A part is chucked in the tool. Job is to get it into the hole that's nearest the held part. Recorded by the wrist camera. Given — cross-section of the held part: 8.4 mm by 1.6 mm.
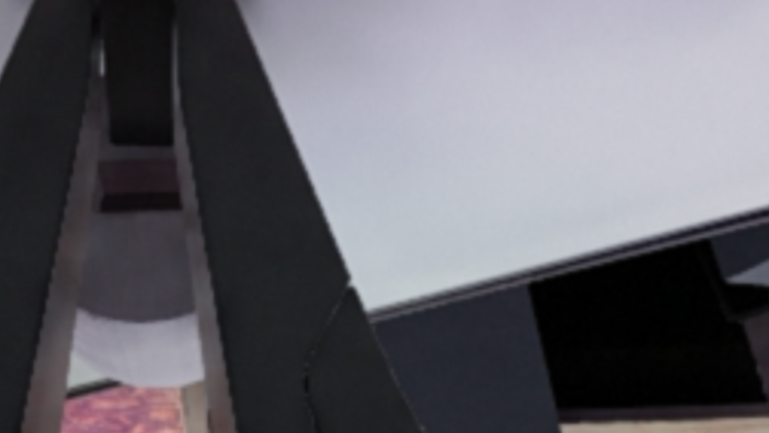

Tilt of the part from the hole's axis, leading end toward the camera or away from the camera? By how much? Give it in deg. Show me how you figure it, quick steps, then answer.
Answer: If it were straight, the part would be seen about 26° from end-on
It's seen about 25° from end-on
Its tail end leans 26 - 25 = 1° toward the camera, so its leading end points away from the camera
So: Away, 1°
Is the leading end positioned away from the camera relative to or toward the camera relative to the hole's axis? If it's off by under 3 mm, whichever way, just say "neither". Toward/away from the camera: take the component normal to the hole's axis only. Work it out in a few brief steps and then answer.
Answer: Leading end at [142, 141], hole at [144, 184]
Gap along the axis ≈ 3.8 mm
Pushed straight in, it lands at [144, 153]
Its miss has a component of 30.5 px away from the camera
Scale that way ≈ 7.16 px/mm
Offset = 30.5 / 7.16 = 4.3 mm
So: Away
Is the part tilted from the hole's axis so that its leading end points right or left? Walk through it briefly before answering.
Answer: Leading end at [142, 141]
30 mm back along its center line: [139, 20]
If it were straight, that would be at [121, 18]
The difference has a component of 17.9 px right
At about 9.42 px/mm, that's 17.9 / 9.42 = 1.9 mm
Its tail end leans asin(1.9 / 30) = 4° that way, so its leading end points left
So: Left
